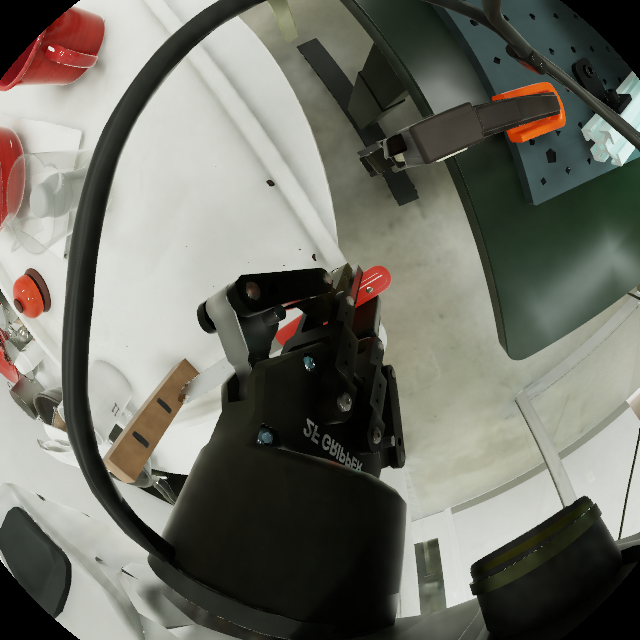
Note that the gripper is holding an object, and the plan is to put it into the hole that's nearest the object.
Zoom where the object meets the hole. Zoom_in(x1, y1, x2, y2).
zoom_in(110, 350, 210, 450)
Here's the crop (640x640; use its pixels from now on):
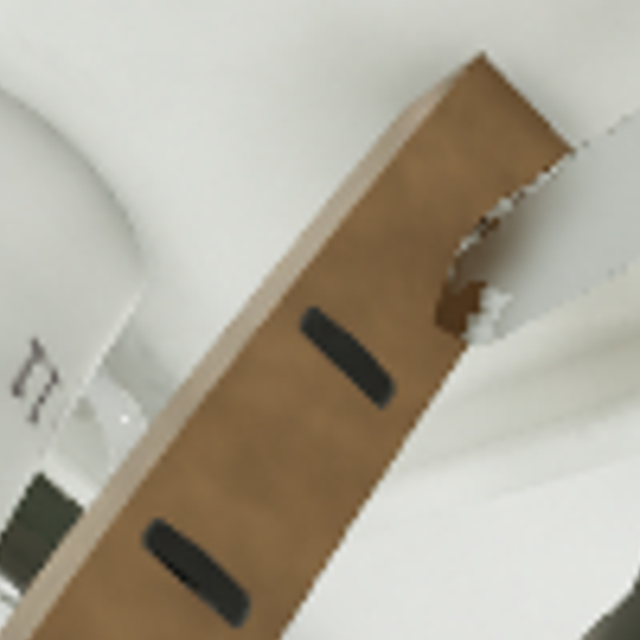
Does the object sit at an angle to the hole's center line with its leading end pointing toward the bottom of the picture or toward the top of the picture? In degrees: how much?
2° down
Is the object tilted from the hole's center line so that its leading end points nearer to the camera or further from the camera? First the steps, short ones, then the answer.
Leading end at (440, 327)
30 mm back along its center line: (556, 252)
If it were straight, that would be at (549, 263)
The difference has a component of 12.3 px further from the camera
At about 5.4 px/mm, that's 12.3 / 5.4 = 2.3 mm
Its rear end leans asin(2.3 / 30) = 4° that way, so its leading end points nearer to the camera
=> nearer
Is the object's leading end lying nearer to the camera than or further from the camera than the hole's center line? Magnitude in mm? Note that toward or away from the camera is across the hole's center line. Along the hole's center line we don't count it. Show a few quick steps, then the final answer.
Leading end at (440, 327), hole at (349, 355)
Gap along the axis ≈ 23.4 mm
Pushed straight in, it lands at (368, 369)
Its miss has a component of 9.7 px further from the camera
Scale that way ≈ 5.08 px/mm
Offset = 9.7 / 5.08 = 1.9 mm
=> 1.9 mm further
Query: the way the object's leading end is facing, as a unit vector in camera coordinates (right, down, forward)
[-0.82, 0.51, 0.27]
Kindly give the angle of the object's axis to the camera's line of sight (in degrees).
40
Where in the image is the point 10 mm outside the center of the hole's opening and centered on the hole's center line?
(378, 337)
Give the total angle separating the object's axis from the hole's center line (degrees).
5
